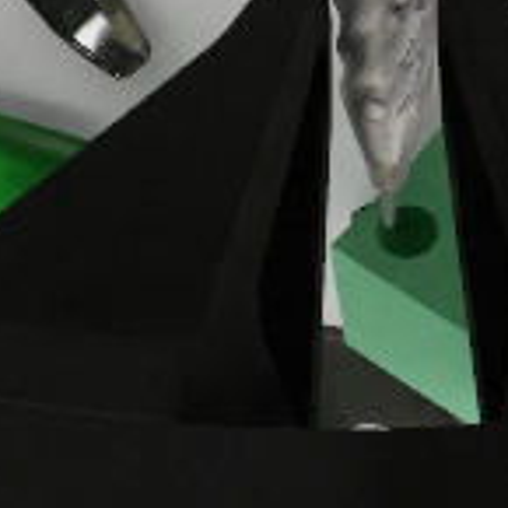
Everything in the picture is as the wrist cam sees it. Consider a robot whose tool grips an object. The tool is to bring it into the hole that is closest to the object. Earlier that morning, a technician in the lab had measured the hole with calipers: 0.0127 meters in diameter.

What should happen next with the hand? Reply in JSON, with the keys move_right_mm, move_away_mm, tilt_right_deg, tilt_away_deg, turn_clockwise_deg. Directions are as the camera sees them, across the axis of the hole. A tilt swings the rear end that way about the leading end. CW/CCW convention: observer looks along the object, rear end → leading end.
{"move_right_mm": 3.5, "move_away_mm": 4.6, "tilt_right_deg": 0, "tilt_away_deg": 4, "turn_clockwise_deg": 0}
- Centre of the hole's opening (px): [407, 231]
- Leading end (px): [389, 221]
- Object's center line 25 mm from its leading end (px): [387, 156]
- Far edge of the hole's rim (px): [406, 204]
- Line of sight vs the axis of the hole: 29°
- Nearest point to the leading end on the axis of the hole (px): [406, 200]
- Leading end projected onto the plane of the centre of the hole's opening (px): [390, 251]
